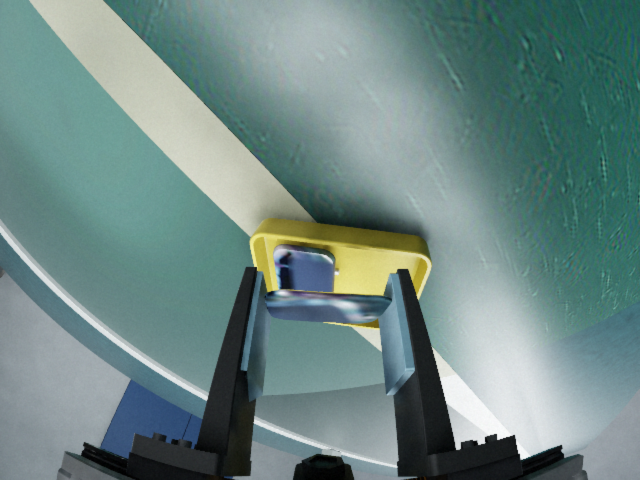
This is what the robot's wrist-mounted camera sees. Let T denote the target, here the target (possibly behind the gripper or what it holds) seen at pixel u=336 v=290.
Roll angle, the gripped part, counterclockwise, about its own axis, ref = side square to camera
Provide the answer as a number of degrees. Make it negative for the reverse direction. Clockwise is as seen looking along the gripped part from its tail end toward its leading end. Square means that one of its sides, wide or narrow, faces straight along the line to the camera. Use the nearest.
-6.6

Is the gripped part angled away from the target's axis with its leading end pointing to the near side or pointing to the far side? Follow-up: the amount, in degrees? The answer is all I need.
19.0 degrees to the near side

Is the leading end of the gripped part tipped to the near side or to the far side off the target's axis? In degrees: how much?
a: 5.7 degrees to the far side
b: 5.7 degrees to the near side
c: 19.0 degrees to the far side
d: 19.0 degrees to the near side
d

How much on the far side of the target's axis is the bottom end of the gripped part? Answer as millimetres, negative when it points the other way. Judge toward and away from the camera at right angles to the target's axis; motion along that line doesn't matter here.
-32

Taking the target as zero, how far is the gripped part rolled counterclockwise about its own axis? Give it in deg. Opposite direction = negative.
-7.4

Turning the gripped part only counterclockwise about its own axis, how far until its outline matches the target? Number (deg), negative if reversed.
7.4

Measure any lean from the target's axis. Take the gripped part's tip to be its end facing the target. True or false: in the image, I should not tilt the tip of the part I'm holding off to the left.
True

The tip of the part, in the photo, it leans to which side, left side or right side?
left
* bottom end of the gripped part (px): (326, 306)
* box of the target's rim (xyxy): [251, 234, 431, 331]
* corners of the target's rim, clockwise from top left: (251, 234), (431, 257), (401, 331), (267, 311)
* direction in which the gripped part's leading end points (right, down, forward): [0.03, -0.87, 0.49]
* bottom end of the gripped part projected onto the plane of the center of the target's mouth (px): (338, 246)
